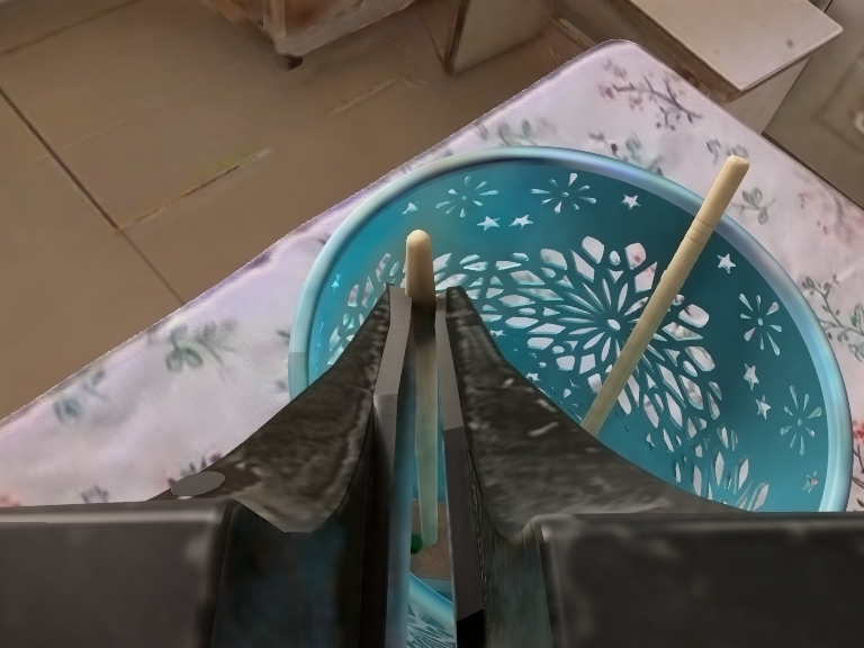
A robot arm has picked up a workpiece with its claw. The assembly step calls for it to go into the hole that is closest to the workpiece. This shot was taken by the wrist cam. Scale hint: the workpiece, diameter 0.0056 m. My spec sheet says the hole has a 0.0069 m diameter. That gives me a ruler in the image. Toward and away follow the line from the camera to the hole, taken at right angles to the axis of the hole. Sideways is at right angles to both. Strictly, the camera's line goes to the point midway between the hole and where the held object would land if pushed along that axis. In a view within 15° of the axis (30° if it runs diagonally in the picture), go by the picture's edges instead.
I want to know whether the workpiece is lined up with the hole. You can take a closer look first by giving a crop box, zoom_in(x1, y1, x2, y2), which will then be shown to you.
zoom_in(380, 480, 500, 600)
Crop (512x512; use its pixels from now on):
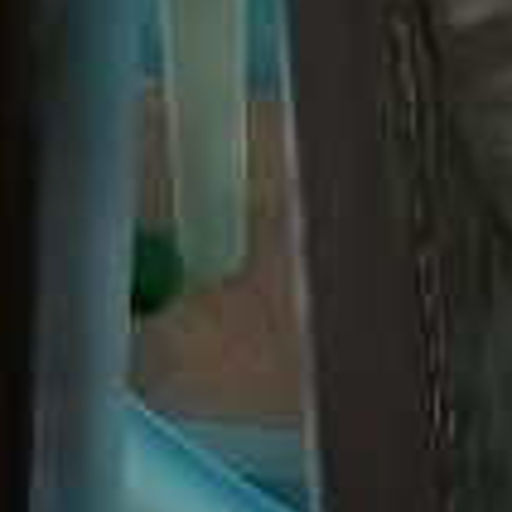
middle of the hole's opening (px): (140, 273)
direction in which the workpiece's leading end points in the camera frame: [0.01, 0.47, 0.88]
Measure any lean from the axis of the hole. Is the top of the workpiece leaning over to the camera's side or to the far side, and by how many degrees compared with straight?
To the camera's side, 5 degrees.
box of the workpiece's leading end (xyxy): [178, 215, 245, 282]
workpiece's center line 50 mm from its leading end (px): (206, 81)
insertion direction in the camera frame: [-0.13, 0.50, 0.86]
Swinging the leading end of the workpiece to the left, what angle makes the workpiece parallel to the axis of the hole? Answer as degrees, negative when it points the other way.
6
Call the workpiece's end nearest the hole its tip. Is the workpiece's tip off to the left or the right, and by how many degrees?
The right, 6°
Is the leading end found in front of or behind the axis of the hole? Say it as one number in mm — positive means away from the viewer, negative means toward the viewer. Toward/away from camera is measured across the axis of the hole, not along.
3
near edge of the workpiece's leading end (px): (199, 280)
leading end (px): (212, 248)
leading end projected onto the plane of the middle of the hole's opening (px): (203, 267)
